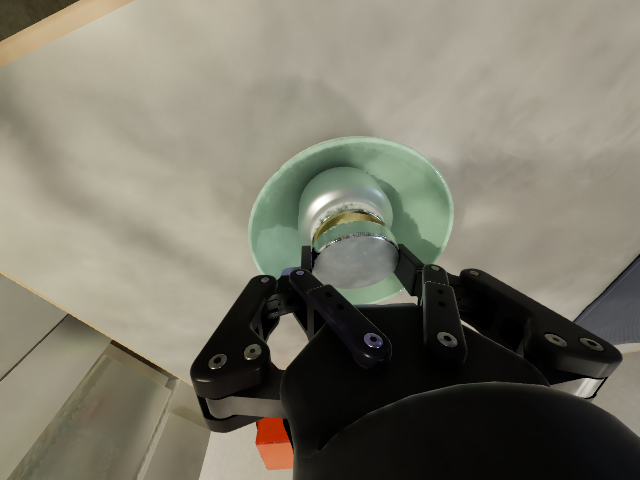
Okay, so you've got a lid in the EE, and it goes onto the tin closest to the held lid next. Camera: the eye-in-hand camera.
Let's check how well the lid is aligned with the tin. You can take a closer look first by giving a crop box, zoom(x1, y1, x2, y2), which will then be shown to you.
zoom(280, 180, 410, 310)
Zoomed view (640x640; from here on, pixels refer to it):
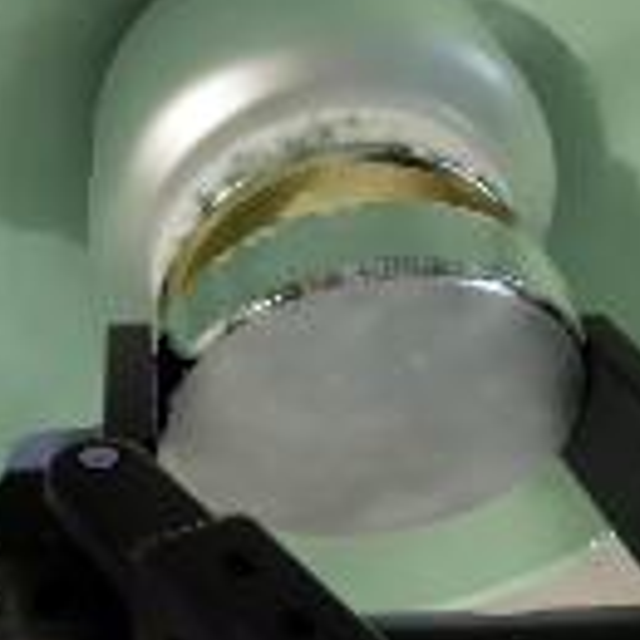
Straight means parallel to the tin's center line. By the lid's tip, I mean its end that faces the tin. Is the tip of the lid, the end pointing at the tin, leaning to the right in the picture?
Yes
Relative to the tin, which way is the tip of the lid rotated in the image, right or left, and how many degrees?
Right, 3.7 degrees
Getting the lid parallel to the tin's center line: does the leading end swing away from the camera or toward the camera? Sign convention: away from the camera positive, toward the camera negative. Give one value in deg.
+9.6
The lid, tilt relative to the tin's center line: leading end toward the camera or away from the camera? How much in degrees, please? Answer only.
Toward, 9.6 degrees
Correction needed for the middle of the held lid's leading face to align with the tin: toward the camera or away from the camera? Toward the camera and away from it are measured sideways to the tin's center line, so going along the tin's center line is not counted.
Toward
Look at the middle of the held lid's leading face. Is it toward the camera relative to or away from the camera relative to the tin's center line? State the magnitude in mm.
Away, 5 mm
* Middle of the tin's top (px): [347, 310]
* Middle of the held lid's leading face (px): [360, 355]
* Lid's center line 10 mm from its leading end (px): [370, 406]
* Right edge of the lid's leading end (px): [569, 307]
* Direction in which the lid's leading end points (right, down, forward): [-0.05, -0.72, 0.70]
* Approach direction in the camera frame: [-0.06, -0.58, 0.81]
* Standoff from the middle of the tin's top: 6 mm
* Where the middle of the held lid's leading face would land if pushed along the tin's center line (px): [353, 333]
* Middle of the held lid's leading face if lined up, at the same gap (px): [353, 331]
